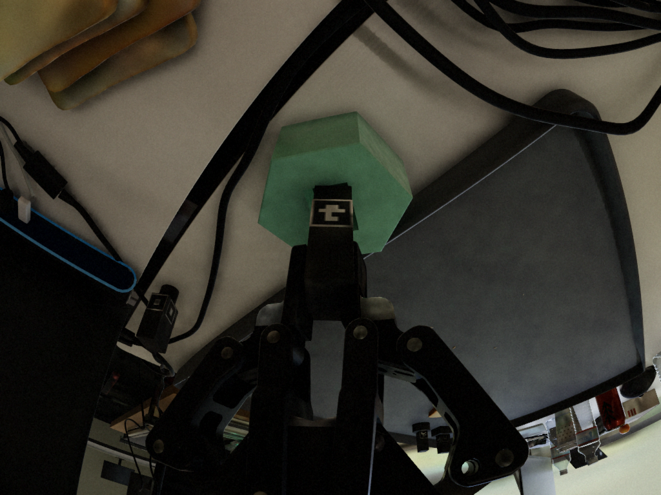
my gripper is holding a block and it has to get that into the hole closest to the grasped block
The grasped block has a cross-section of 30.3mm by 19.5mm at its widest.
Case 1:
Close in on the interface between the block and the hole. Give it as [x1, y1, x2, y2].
[180, 130, 430, 380]
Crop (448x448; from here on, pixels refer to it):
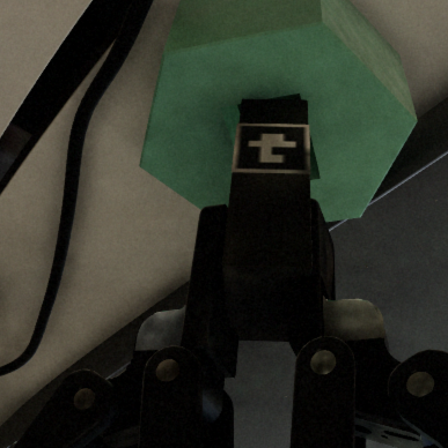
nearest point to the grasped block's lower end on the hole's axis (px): (272, 145)
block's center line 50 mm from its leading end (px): (269, 250)
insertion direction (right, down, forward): [0.02, -0.72, 0.69]
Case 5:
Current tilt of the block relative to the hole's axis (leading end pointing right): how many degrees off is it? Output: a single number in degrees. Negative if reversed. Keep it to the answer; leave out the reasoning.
0
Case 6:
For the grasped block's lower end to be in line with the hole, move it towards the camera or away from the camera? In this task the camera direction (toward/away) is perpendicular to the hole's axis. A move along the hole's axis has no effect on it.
away
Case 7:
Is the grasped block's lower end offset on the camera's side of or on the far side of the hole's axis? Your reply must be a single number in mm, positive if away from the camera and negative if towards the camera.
-8
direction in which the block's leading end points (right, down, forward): [0.03, -0.72, 0.69]
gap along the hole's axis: 1 mm
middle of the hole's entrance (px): (272, 144)
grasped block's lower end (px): (274, 125)
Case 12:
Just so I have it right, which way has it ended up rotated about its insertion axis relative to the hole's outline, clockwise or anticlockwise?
Clockwise
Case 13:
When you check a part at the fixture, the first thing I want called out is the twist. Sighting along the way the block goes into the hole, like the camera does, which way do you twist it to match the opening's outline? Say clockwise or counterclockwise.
counterclockwise
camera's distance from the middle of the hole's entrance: 19.0 cm
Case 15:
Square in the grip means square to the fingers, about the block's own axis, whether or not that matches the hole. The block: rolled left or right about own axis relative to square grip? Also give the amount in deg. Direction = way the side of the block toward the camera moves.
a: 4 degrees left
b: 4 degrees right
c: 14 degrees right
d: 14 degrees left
c
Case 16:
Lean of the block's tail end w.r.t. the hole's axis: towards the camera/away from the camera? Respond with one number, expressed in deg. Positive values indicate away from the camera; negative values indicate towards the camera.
0
